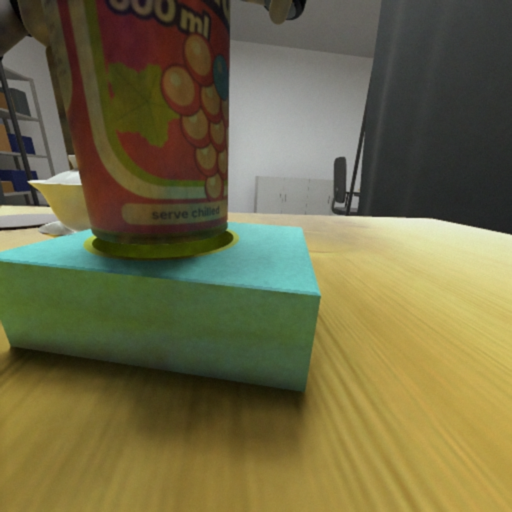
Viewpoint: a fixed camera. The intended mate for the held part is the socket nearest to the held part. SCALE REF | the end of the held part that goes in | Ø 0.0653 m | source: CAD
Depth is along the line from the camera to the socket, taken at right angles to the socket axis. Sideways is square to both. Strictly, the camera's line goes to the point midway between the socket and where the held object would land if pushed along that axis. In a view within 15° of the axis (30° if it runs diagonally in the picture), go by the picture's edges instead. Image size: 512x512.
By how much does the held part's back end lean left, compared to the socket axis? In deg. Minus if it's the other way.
0

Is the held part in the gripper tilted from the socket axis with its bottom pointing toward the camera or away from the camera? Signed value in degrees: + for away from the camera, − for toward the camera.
1

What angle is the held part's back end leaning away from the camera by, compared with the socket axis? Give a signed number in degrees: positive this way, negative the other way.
-1

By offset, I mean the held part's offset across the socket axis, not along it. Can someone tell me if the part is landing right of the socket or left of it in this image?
It's landing left of it.
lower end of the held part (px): (166, 227)
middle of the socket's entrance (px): (169, 236)
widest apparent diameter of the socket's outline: 142 px
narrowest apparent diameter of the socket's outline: 34 px
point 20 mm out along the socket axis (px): (166, 198)

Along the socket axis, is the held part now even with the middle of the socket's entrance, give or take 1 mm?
no
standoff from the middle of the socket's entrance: 5.1 mm
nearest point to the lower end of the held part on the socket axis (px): (169, 226)
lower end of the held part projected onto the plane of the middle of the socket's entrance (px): (167, 236)
